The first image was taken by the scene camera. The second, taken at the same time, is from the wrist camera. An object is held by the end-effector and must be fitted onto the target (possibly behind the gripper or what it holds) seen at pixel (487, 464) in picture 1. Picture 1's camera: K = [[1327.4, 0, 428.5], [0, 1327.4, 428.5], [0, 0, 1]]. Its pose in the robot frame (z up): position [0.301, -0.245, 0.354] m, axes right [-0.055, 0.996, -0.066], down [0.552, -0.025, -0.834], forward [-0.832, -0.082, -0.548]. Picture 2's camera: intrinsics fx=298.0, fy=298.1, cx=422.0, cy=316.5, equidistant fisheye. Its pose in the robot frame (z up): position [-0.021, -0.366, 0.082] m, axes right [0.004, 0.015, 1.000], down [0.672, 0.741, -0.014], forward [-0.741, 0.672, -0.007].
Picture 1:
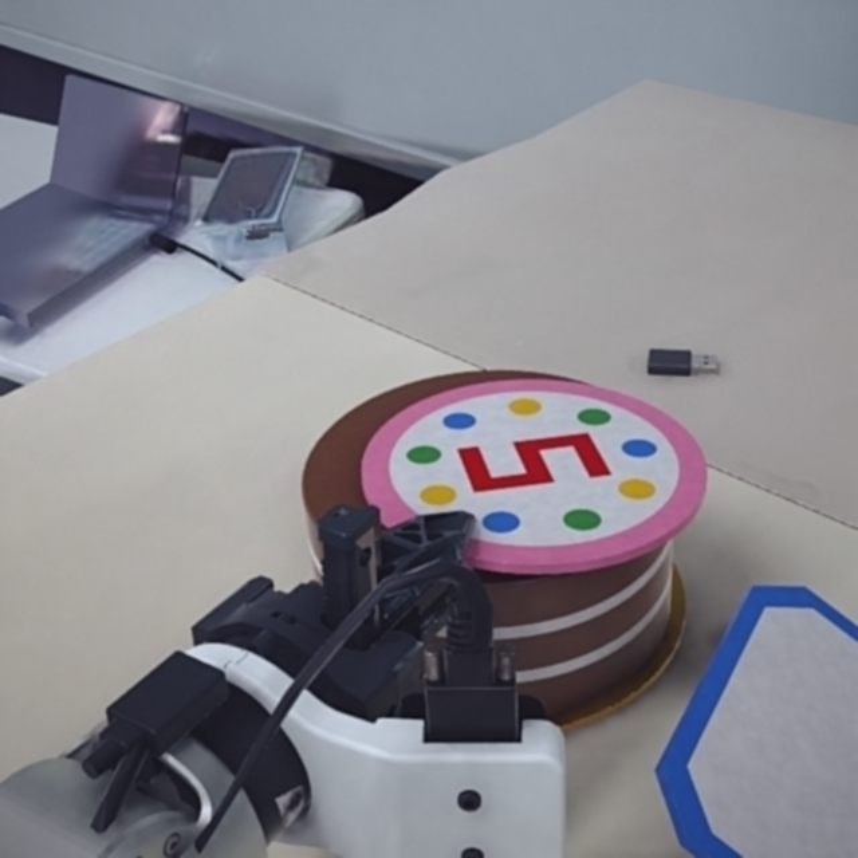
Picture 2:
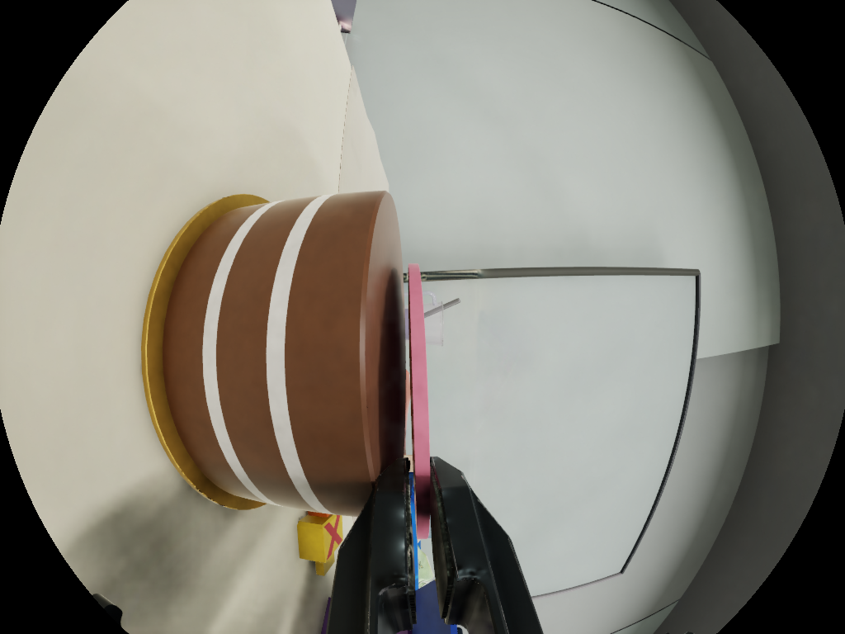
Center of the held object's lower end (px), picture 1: (532, 470)
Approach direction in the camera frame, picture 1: [0.07, 0.83, 0.55]
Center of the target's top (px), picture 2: (395, 354)
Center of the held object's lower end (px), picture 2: (411, 401)
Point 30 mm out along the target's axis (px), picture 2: (462, 353)
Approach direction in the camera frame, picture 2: [-1.00, 0.01, 0.01]
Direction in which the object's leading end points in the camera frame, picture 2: [-1.00, 0.02, -0.05]
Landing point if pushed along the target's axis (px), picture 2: (397, 401)
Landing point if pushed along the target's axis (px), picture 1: (533, 485)
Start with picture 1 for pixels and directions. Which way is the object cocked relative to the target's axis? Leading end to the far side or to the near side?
Near side
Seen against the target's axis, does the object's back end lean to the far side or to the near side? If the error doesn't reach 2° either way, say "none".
Far side
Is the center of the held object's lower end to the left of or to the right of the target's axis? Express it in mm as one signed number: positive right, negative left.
16.8
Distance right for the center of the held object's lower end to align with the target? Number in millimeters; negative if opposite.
-16.8
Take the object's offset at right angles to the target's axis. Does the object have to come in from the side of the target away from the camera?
No
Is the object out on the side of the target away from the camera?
No
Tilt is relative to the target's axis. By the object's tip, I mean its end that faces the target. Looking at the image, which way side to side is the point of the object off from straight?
Left
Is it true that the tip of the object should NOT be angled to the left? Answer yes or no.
yes
